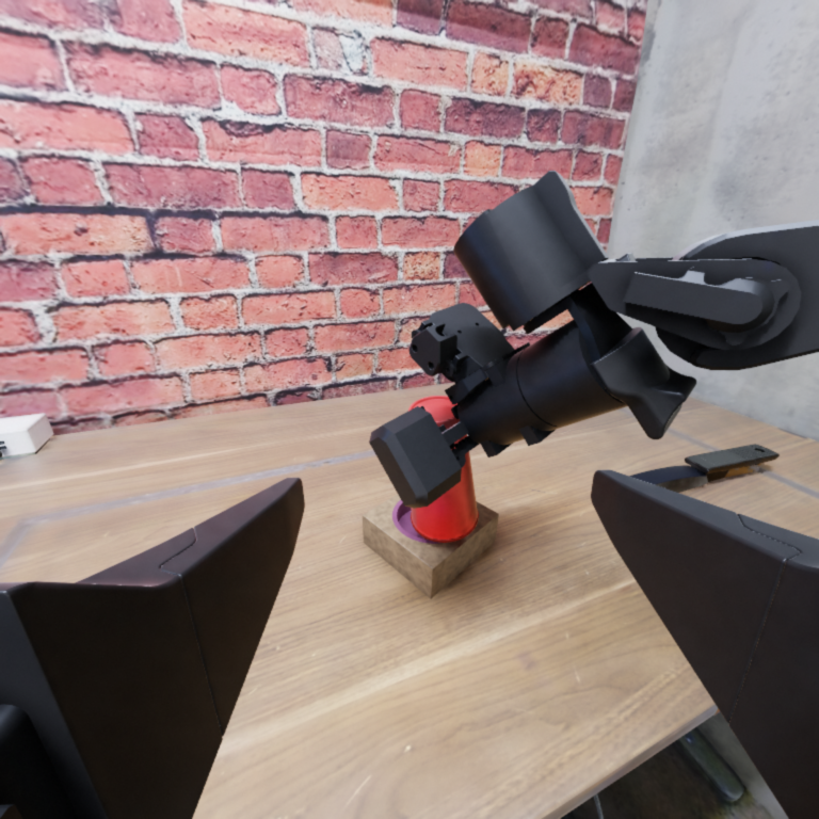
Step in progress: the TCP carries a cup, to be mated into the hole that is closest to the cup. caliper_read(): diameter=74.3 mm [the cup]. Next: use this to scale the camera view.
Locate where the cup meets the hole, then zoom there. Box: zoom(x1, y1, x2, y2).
zoom(280, 370, 580, 670)
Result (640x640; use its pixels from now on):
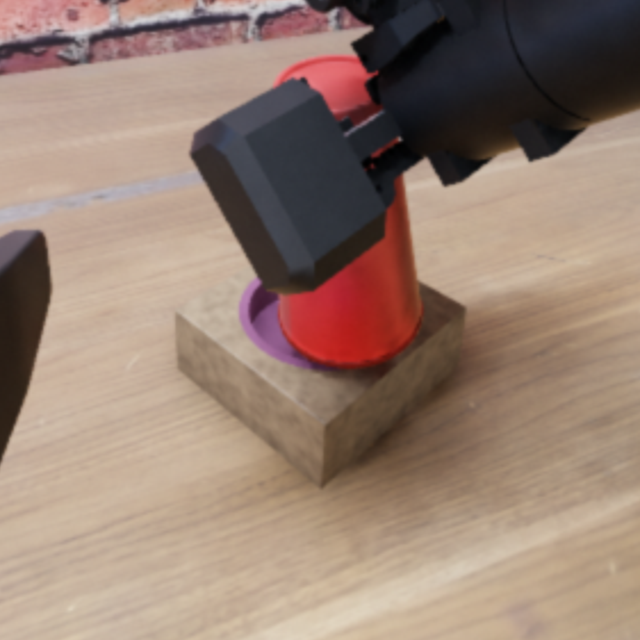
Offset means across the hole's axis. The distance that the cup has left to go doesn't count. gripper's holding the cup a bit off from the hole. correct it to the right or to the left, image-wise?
to the left
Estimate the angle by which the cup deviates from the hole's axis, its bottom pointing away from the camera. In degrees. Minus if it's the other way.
6
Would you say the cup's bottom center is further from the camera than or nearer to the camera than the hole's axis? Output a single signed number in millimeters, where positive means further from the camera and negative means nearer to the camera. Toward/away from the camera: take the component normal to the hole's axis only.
-17.7
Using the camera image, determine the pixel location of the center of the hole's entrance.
[321, 309]
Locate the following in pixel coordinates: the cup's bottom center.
[350, 311]
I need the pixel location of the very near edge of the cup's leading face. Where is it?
[348, 369]
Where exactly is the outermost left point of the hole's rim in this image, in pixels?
[249, 303]
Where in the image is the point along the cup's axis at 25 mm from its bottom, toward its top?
[347, 275]
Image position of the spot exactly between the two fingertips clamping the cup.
[315, 150]
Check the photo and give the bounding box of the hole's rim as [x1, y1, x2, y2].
[248, 264, 394, 362]
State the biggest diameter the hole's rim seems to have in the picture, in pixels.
147 px
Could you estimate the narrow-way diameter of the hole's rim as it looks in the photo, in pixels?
97 px
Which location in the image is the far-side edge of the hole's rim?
[325, 264]
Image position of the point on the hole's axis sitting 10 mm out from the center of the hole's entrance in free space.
[322, 294]
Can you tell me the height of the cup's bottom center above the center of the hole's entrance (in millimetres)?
15.0 mm
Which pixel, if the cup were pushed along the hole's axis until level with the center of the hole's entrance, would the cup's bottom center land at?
[348, 334]
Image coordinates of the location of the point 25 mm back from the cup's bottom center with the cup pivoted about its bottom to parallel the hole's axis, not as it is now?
[352, 272]
